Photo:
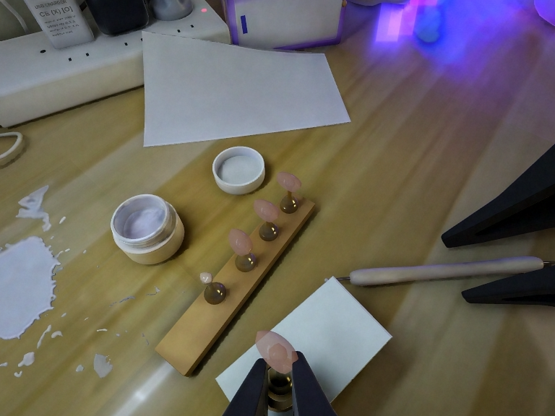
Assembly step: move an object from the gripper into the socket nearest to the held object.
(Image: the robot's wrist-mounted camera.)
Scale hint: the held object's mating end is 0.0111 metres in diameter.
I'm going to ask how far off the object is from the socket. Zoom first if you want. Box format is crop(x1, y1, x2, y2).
crop(220, 306, 330, 416)
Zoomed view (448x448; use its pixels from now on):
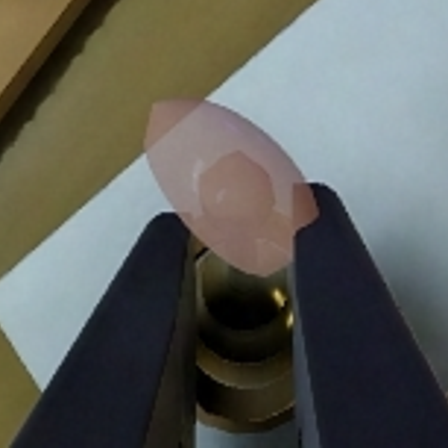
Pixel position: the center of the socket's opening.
(243, 314)
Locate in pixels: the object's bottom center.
(247, 315)
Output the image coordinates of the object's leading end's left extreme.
(180, 316)
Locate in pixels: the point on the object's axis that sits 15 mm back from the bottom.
(240, 238)
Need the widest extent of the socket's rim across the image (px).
206
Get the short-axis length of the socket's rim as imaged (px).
178
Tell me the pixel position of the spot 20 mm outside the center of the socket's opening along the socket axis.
(242, 296)
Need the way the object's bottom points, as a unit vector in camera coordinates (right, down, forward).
[0.04, 0.76, 0.65]
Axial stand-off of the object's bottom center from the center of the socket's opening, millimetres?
Unclear from nearly end-on: about 0 to 6 mm. A look from the side would help.
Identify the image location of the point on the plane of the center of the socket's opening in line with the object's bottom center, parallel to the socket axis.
(247, 318)
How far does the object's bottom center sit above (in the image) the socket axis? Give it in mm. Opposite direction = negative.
-0.3
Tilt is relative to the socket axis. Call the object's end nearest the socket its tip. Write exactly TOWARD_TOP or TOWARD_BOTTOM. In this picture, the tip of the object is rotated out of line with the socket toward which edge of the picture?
TOWARD_BOTTOM
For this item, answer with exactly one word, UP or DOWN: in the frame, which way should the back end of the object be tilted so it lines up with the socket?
DOWN
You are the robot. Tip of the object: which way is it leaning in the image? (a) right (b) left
a
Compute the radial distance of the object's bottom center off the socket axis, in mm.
0.4
